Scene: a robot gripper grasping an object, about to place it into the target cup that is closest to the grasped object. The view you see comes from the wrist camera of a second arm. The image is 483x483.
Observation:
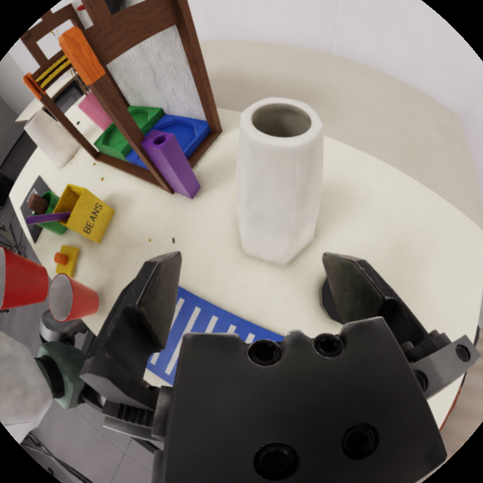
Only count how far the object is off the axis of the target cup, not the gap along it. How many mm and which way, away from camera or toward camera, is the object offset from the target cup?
6 mm toward the camera.
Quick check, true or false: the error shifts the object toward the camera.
True
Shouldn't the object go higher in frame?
No
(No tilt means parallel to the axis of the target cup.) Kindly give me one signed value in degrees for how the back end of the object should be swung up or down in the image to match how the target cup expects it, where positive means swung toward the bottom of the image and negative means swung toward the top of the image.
-6°
